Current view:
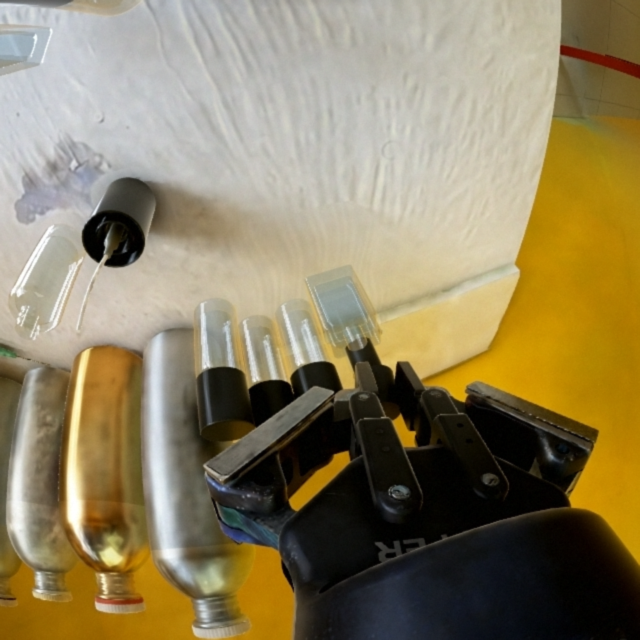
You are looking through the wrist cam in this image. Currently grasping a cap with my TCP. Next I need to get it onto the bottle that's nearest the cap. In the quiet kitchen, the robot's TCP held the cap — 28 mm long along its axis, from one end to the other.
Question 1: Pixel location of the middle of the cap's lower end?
(377, 376)
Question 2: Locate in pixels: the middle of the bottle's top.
(358, 344)
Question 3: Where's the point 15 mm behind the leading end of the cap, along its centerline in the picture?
(380, 395)
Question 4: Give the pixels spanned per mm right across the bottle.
1.6
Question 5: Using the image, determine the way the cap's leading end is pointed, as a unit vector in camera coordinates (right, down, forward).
[0.00, -0.58, 0.81]
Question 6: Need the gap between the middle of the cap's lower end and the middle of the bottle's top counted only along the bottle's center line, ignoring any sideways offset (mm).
23.3
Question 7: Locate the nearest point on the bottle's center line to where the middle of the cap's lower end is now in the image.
(371, 376)
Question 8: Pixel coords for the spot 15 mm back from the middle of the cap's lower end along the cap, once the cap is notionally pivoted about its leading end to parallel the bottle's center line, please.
(386, 398)
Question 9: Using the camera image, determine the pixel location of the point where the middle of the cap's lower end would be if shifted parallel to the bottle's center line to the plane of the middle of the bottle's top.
(363, 345)
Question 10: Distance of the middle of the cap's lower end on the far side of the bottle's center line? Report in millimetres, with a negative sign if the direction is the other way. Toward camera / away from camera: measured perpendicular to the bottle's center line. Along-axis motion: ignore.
3.4
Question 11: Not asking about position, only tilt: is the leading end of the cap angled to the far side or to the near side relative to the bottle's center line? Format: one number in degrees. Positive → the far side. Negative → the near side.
19
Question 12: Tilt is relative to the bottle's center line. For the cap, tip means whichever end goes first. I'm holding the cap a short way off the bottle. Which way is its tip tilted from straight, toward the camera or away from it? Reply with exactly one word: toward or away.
away
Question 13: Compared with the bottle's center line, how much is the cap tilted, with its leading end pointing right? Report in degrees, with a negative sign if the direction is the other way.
10
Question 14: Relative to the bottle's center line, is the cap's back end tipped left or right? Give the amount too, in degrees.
10° left
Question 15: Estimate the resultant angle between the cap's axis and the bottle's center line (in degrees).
22
